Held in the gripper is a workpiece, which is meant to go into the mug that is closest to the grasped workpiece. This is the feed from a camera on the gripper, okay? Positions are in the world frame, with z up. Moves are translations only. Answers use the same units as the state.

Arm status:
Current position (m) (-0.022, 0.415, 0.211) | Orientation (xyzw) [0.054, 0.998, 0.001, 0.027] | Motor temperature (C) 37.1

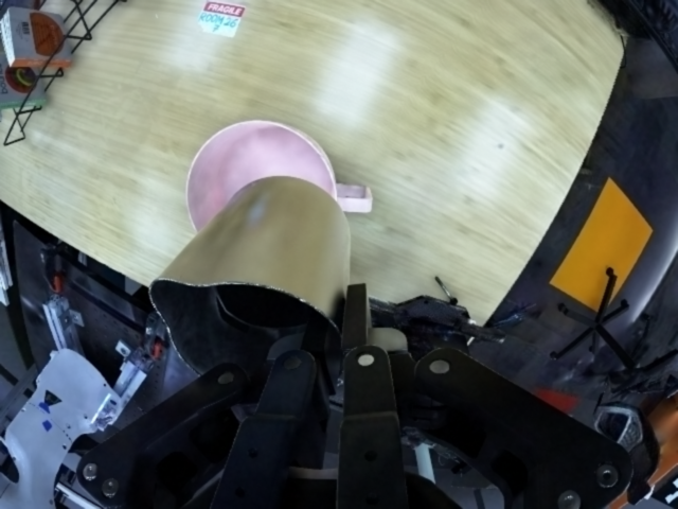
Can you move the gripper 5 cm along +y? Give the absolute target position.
(-0.022, 0.465, 0.211)
